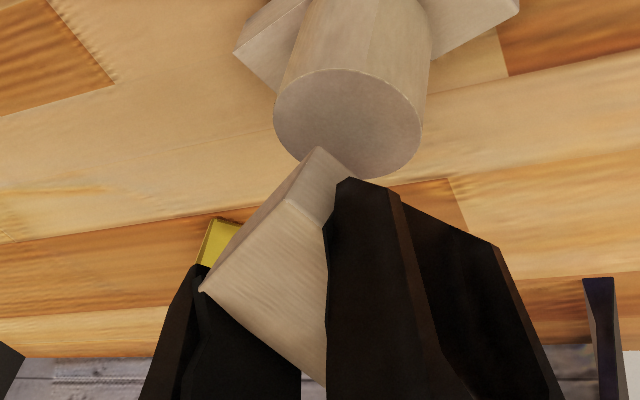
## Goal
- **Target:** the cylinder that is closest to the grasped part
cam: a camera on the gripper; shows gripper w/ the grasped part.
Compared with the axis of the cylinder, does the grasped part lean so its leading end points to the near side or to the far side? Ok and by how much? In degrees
far side, 11°

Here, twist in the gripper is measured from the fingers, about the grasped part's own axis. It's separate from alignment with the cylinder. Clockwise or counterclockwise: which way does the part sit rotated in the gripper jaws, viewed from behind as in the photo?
Counterclockwise

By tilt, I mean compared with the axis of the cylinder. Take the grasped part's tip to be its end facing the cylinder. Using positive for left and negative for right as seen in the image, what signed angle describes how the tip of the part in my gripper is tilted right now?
-11°

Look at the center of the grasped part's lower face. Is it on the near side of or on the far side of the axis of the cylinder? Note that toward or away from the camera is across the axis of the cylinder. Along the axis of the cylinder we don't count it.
far side

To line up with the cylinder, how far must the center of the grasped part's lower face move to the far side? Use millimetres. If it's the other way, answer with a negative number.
-2
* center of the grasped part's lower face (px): (341, 249)
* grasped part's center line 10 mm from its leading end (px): (321, 289)
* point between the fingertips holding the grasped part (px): (313, 256)
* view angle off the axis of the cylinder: 45°
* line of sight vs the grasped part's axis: 46°
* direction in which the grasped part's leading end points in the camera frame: [0.35, -0.58, 0.73]
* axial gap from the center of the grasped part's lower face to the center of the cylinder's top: 26 mm
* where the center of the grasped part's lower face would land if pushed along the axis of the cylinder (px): (362, 142)
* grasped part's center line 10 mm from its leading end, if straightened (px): (331, 299)
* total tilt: 15°
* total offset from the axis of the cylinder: 5 mm
